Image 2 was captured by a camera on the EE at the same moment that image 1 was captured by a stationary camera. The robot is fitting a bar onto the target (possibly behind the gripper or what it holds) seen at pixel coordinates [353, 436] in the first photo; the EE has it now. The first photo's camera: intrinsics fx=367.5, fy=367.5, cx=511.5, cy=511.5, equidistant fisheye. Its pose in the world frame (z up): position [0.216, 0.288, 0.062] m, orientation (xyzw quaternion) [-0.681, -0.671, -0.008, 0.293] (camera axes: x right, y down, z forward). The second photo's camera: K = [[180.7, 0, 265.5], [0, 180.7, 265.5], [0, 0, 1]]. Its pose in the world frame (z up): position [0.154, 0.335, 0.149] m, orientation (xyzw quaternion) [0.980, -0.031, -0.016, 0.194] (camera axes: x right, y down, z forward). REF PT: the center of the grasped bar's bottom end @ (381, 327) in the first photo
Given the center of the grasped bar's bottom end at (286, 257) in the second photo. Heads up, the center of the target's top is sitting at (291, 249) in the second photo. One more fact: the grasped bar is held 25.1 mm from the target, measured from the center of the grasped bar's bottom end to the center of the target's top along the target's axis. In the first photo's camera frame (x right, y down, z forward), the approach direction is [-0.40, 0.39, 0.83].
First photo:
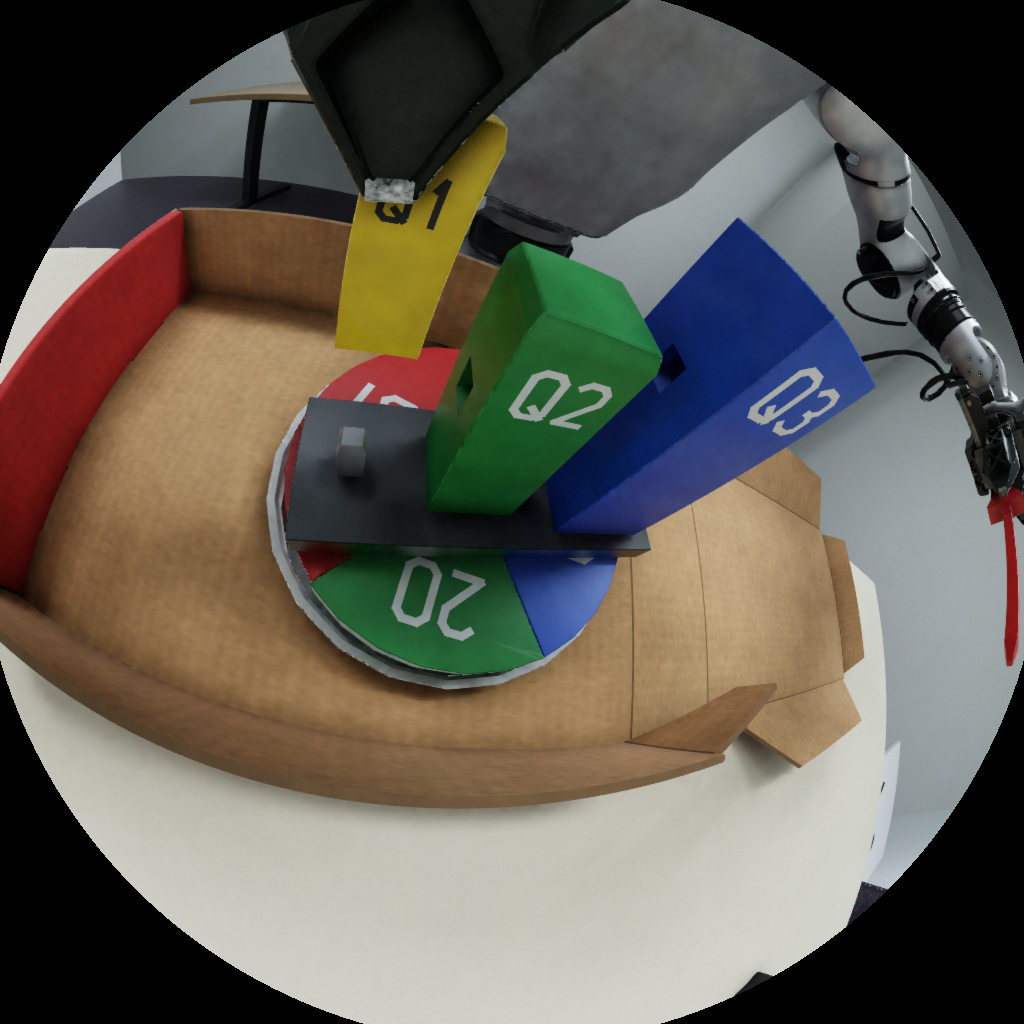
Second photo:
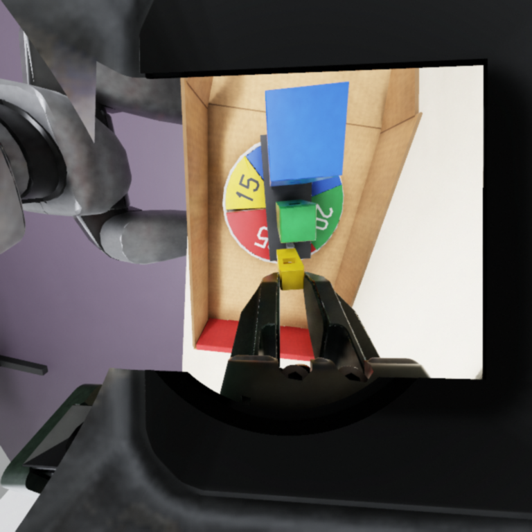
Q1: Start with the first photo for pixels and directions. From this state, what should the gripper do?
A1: Move the bar 2 mm left and 6 mm closer to the camera. Then guide it straight on.
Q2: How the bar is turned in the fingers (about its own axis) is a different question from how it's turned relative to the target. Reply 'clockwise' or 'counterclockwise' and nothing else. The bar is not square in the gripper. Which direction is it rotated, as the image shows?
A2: counterclockwise
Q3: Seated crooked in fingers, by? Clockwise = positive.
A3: -2.2°
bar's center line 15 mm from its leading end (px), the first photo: (399, 254)
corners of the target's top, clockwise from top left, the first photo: (341, 424), (367, 426), (364, 448), (338, 446)
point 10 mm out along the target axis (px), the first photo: (355, 407)
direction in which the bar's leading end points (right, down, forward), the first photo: [-0.41, 0.38, 0.83]
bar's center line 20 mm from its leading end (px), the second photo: (289, 267)
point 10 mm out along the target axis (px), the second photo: (292, 253)
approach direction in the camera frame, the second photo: [0.02, -0.38, 0.92]
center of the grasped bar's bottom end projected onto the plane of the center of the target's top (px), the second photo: (283, 248)
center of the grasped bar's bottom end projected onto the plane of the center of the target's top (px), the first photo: (366, 413)
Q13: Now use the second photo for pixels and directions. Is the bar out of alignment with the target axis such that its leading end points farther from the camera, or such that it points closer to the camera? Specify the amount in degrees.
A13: 0.4° farther
